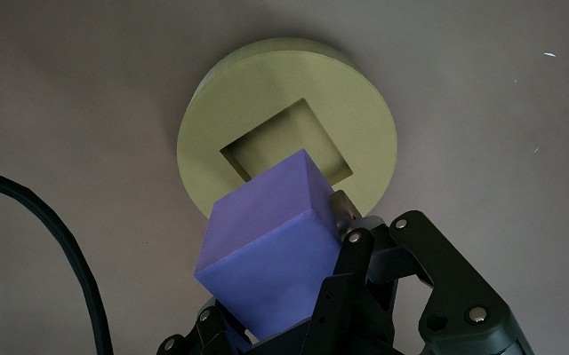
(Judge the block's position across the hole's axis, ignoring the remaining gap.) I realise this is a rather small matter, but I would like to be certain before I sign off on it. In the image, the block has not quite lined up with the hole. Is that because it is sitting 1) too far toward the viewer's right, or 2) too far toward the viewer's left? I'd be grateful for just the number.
2

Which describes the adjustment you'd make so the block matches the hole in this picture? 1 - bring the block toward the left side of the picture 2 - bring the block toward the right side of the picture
2

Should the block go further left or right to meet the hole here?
right

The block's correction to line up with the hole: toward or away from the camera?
Toward

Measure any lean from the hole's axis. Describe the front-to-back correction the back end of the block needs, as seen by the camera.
Leaning away from the camera

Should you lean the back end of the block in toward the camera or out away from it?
away
